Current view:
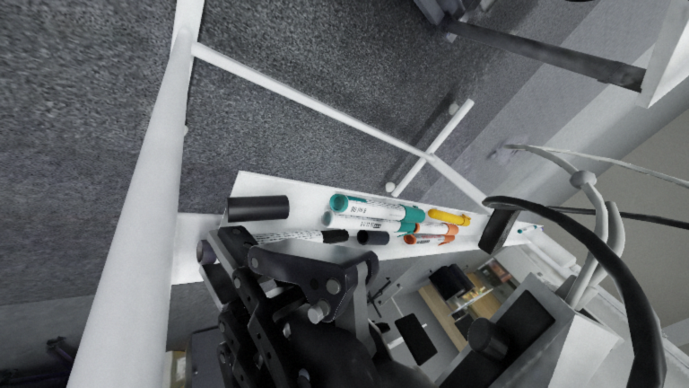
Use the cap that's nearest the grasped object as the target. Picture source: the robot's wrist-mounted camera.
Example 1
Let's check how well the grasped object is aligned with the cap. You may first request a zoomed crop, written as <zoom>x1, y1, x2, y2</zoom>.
<zoom>290, 180, 390, 280</zoom>
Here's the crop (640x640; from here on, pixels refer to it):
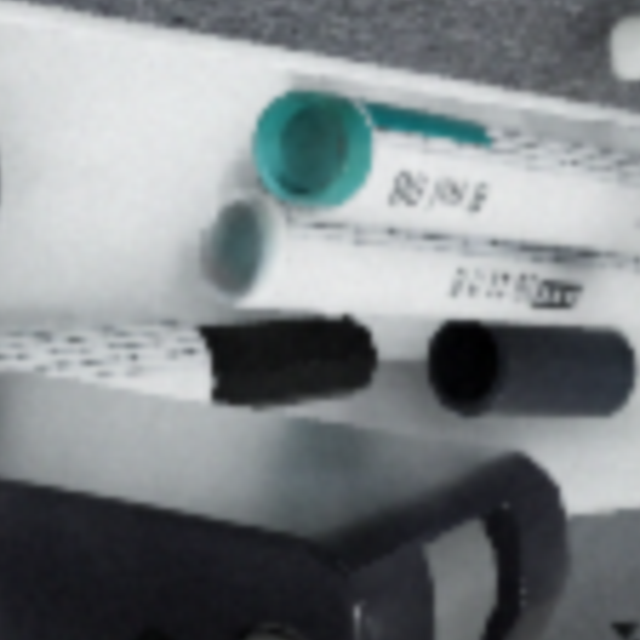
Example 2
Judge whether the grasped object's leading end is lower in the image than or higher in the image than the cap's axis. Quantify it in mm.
0.5 mm lower
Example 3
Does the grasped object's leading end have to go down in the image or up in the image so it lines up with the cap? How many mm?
0.5 mm up
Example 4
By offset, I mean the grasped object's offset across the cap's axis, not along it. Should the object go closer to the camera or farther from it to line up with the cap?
Closer
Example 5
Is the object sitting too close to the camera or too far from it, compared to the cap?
Too far
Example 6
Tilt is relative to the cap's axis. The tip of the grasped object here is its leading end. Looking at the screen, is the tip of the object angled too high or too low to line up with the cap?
Too high
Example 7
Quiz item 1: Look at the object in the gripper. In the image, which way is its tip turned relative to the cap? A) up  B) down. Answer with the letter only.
A
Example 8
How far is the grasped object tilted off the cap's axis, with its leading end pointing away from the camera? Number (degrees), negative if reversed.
3.3
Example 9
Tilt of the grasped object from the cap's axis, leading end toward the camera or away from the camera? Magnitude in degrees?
3.3 deg away
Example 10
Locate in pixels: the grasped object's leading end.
(348, 355)
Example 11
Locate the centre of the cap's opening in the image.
(468, 361)
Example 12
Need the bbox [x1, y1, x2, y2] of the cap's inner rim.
[437, 318, 500, 404]
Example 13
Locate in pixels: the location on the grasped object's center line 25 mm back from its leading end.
(240, 367)
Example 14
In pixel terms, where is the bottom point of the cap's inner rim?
(465, 404)
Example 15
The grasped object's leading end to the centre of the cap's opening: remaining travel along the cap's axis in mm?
25.5 mm
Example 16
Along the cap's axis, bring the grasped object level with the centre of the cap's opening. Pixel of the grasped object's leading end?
(447, 362)
